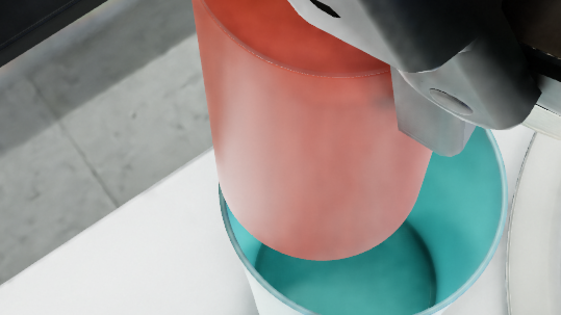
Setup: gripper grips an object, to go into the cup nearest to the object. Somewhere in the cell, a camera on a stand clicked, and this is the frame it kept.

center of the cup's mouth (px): (362, 184)
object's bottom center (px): (319, 162)
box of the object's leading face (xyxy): [217, 68, 422, 262]
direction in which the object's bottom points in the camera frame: [0.07, 0.41, 0.91]
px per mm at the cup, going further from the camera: 5.6
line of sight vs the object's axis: 18.1 degrees
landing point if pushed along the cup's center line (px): (318, 172)
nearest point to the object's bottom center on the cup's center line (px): (363, 174)
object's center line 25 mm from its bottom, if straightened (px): (324, 108)
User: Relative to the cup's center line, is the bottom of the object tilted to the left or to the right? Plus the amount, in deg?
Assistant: 0.1 degrees right
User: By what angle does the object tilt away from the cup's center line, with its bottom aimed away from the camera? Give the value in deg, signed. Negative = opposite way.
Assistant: 0.9
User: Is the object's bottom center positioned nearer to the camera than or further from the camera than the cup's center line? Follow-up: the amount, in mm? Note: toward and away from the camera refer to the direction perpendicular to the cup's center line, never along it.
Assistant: 0.9 mm further
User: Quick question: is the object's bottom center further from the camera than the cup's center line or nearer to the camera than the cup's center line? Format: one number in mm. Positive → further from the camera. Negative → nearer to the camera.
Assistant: 0.9
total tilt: 0.9 degrees
